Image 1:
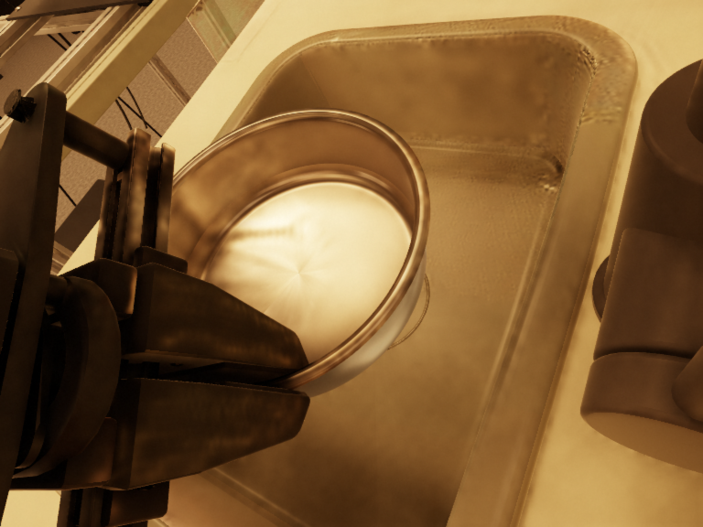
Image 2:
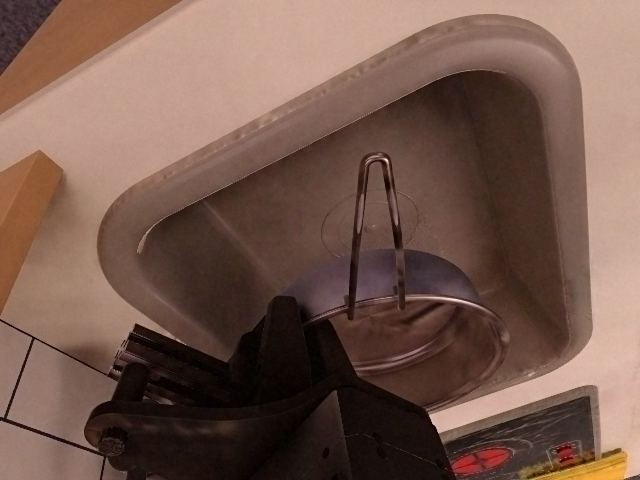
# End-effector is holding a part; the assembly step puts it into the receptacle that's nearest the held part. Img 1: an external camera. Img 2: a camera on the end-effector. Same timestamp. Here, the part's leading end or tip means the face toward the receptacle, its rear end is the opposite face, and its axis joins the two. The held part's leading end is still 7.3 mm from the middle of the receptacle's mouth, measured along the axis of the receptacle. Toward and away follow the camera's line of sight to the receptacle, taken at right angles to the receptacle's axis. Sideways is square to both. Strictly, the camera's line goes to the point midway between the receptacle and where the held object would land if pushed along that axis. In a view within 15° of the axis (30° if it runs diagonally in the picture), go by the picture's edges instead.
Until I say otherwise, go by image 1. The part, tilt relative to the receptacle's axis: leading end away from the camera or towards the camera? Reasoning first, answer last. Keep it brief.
If it were straight, the part would be seen about 40° from end-on
It's seen about 38° from end-on
Its rear end leans 40 - 38 = 2° towards the camera, so its leading end points away from the camera
=> Away
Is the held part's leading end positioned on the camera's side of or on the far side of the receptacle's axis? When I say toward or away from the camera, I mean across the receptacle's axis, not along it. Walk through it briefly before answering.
Image 1: leading end at (300, 274), receptacle at (323, 224)
Image 2: leading end at (369, 313), receptacle at (398, 321)
Let g be the gap along the axis, d the offset away from image 1's camera, and s the offset to the right in image 1
s ≈ -17.7 mm
In image 1 it looks -9.7 mm out along the axis: 0.69 g + 0.72 d + 0.05 s = -9.7
In image 2 it looks -10.9 mm across the axis (right is positive): 0.92 d - 0.38 s = -10.9
Solving: g = 7.2 mm, d = -19.2 mm
=> Camera's side
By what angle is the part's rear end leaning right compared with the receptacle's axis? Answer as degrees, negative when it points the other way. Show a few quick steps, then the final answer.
Leading end at (300, 274)
30 mm back along its center line: (258, 225)
If it were straight, that would be at (255, 224)
The difference has a component of 1.5 px right
At about 3.46 px/mm, that's 1.5 / 3.46 = 0.4 mm
Its rear end leans asin(0.4 / 30) = 1° that way, so its leading end points left
=> 1
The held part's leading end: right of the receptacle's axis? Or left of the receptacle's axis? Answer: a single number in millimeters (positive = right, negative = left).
-17.7
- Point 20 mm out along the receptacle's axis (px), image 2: (410, 357)
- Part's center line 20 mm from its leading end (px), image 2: (378, 354)
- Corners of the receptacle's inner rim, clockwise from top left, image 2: (87, 254), (540, 23), (576, 359), (341, 439)
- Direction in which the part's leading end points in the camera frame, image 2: [-0.11, -0.71, 0.70]
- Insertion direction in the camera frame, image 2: [-0.15, -0.70, 0.70]
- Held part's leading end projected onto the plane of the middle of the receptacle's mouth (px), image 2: (365, 300)
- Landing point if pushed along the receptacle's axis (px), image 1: (309, 284)
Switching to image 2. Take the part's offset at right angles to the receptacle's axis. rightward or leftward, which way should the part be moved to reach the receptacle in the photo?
rightward
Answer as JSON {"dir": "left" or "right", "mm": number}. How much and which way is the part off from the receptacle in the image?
{"dir": "left", "mm": 11.6}
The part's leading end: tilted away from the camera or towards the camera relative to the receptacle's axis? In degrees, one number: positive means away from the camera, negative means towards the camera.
0
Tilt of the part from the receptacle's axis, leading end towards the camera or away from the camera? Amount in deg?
0°
